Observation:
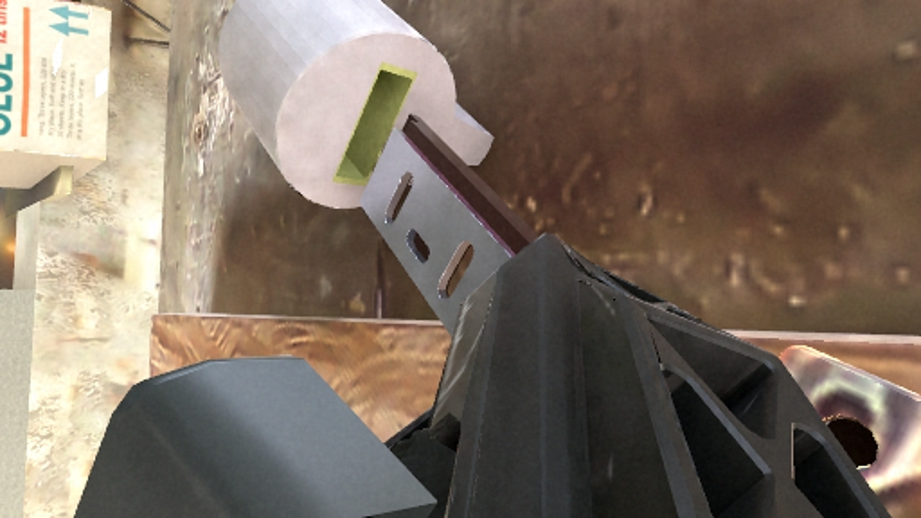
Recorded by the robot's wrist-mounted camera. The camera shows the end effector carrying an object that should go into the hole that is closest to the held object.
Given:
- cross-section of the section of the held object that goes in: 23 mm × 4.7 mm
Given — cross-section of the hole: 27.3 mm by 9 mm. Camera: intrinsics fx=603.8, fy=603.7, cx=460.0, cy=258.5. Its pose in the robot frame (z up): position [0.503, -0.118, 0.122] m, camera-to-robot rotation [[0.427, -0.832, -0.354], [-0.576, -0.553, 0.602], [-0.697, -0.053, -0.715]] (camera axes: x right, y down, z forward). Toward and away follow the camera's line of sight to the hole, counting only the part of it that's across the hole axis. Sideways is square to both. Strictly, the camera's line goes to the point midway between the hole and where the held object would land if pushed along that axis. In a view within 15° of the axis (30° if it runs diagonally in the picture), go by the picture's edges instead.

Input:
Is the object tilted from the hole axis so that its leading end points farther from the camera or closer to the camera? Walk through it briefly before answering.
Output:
If it were straight, the object would be seen about 44° from end-on
It's seen about 37° from end-on
Its rear end leans 44 - 37 = 7° closer to the camera, so its leading end points farther from the camera
So: Farther
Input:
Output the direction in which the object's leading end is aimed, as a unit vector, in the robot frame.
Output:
[0.05, 0.99, -0.12]
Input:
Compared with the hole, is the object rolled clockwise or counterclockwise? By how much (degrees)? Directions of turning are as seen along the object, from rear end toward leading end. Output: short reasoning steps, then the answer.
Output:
Across its leading end, its midline runs from (367, 204) to (410, 113)
Matched to the hole, that would run from (369, 204) to (408, 112)
So it's rolled about 2° clockwise
So: Clockwise, 2°
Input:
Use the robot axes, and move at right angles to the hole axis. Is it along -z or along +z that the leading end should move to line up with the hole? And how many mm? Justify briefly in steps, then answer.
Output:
Move right ≈ 2.1 mm, along [0.88, -0.09, -0.47]
Move farther from the camera ≈ -0.5 mm, along [-0.47, 0.05, -0.88]
z: 2.1 × -0.47 + -0.5 × -0.88 = -0.5 mm
So: -z, 0.5 mm
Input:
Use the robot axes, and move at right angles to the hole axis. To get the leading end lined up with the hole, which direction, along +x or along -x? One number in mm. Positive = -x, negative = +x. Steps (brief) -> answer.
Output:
Move right ≈ 2.1 mm, along [0.88, -0.09, -0.47]
Move farther from the camera ≈ -0.5 mm, along [-0.47, 0.05, -0.88]
x: 2.1 × 0.88 + -0.5 × -0.47 = 2.1 mm
So: -2.1
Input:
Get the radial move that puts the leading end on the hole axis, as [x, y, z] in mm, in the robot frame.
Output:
[2.1, -0.2, -0.6]
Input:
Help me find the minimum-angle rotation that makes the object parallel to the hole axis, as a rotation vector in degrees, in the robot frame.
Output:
[7, -1, -3]
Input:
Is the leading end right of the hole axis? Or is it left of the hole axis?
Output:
Left
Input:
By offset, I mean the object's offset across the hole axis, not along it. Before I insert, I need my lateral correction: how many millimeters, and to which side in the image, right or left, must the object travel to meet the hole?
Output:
2.1 mm, right
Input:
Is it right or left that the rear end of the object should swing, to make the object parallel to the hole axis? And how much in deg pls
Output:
Right, 1°
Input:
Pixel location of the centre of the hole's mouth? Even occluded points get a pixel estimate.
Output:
(372, 128)
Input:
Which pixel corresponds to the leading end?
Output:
(388, 160)
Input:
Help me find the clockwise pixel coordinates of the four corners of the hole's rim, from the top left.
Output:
(380, 69), (413, 79), (366, 180), (334, 176)
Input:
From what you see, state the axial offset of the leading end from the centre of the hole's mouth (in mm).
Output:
10.4 mm
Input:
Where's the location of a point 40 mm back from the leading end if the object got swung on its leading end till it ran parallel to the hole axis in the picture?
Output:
(489, 278)
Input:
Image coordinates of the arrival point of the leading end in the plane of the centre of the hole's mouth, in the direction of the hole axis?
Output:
(367, 135)
